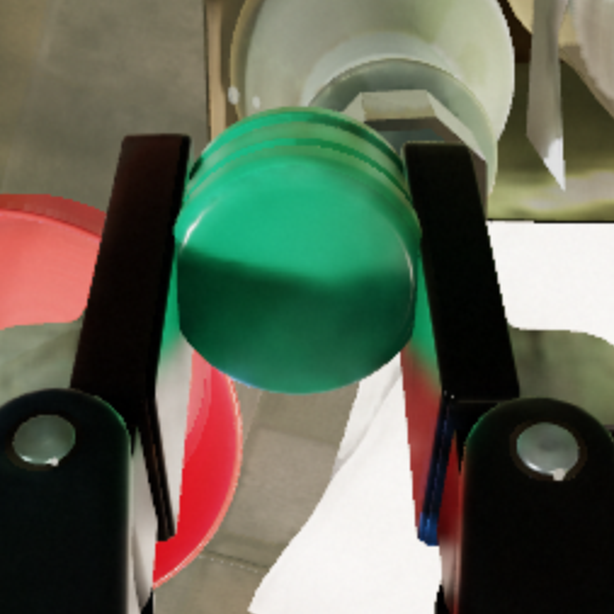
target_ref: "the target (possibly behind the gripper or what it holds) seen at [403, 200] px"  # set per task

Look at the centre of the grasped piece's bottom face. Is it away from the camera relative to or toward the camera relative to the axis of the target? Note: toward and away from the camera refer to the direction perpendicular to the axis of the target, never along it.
Toward
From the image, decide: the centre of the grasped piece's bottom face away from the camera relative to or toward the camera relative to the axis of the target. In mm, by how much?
2.0 mm toward
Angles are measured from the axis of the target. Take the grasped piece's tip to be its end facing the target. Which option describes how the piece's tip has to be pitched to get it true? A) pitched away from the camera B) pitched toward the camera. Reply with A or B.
A
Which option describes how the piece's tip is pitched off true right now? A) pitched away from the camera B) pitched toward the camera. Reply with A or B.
B
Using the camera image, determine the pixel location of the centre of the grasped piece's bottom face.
(299, 217)
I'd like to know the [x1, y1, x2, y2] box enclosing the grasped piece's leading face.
[180, 104, 418, 322]
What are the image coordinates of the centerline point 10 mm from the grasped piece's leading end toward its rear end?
(298, 258)
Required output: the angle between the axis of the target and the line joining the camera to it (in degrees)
20
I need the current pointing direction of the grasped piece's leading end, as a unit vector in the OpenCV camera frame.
[0.03, -0.40, 0.91]
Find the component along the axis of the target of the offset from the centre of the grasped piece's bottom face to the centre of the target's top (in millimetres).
7.0
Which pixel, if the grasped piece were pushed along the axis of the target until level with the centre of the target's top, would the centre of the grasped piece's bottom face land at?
(299, 196)
